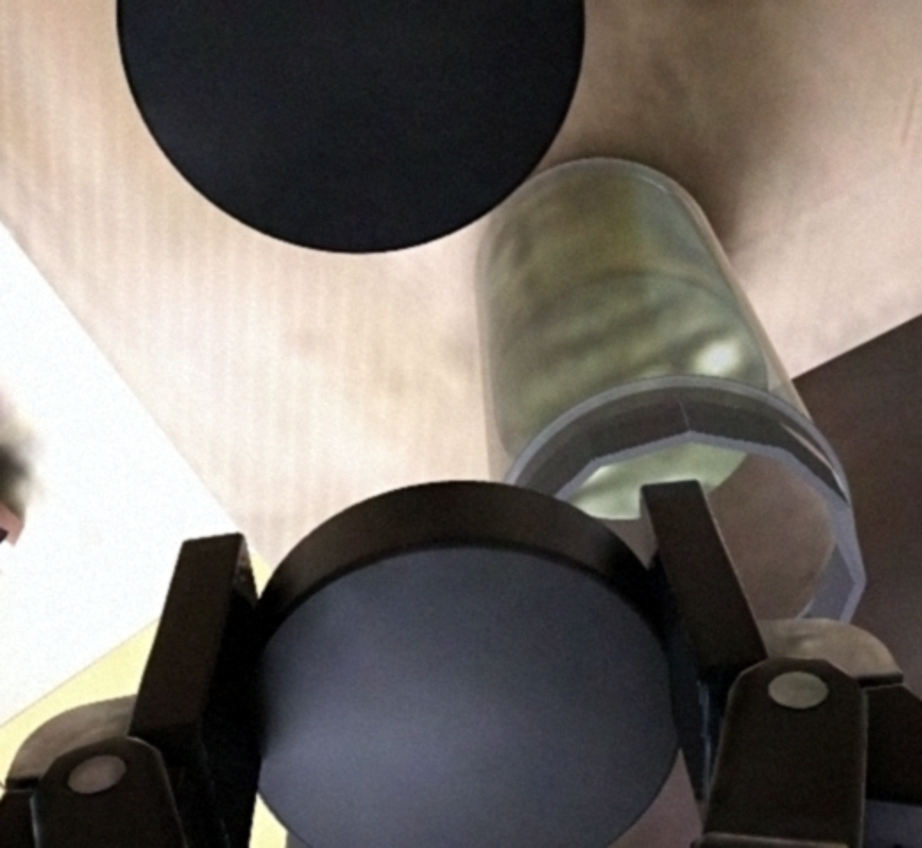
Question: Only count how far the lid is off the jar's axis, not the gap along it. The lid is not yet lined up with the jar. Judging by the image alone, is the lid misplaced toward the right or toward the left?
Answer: Toward the left
